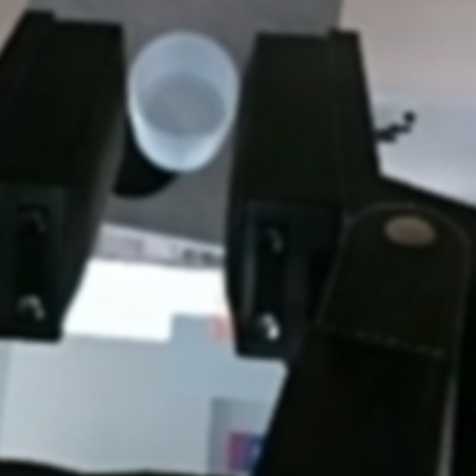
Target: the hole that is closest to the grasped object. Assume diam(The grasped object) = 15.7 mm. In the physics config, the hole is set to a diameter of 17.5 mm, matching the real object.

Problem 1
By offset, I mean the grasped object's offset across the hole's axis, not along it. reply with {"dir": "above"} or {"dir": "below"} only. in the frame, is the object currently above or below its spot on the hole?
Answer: {"dir": "above"}
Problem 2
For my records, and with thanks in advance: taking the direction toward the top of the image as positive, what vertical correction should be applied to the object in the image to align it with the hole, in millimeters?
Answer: -2 mm
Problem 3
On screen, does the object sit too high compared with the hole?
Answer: Yes
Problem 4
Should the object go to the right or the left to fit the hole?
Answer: It should go to the left.
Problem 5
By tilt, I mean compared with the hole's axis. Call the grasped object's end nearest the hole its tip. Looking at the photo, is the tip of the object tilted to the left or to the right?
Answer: To the left.
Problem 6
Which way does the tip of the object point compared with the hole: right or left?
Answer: Left
